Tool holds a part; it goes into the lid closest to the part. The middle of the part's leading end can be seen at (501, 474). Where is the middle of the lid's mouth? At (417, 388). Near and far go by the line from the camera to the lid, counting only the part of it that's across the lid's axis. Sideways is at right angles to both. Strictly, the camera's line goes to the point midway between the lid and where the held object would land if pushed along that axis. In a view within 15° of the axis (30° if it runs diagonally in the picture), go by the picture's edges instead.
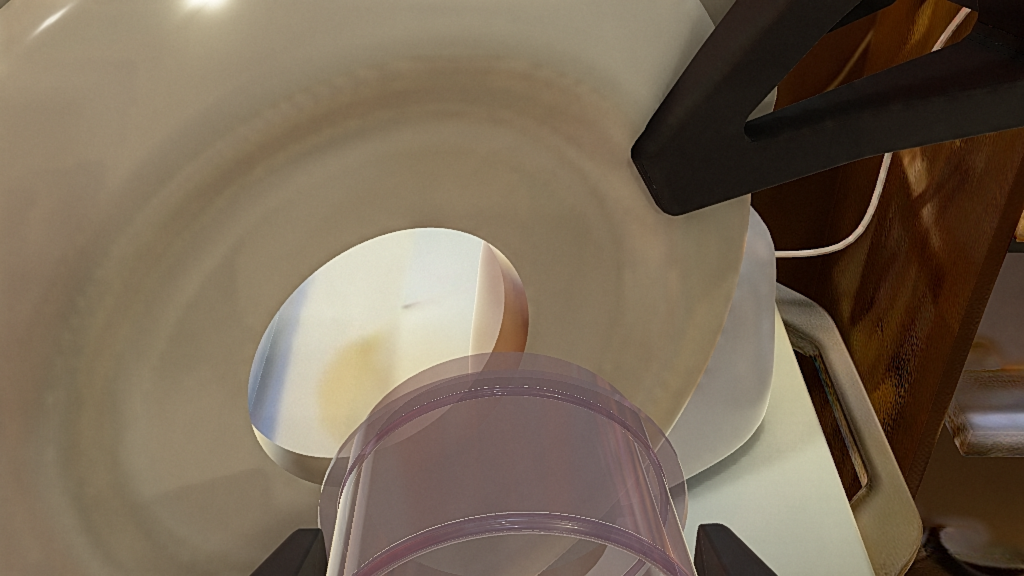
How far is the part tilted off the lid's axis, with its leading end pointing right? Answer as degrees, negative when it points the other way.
23
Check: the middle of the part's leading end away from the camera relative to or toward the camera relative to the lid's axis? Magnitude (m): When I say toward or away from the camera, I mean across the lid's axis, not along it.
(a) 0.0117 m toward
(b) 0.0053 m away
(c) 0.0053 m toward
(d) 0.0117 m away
b
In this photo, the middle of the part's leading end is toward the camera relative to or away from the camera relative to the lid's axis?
away
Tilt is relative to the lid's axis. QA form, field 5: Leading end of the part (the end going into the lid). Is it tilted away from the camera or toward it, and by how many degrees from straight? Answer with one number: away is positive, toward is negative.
14°
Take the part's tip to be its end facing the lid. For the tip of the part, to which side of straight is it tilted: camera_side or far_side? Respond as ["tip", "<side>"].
["tip", "far_side"]
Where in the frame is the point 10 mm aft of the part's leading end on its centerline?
(505, 530)
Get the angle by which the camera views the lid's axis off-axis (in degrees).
45°
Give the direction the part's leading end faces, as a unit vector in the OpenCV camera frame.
[-0.06, -0.53, 0.85]
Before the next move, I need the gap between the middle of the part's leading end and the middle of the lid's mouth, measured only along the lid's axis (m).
0.0171 m
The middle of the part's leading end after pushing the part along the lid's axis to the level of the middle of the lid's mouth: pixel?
(442, 401)
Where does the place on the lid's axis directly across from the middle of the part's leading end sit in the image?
(474, 462)
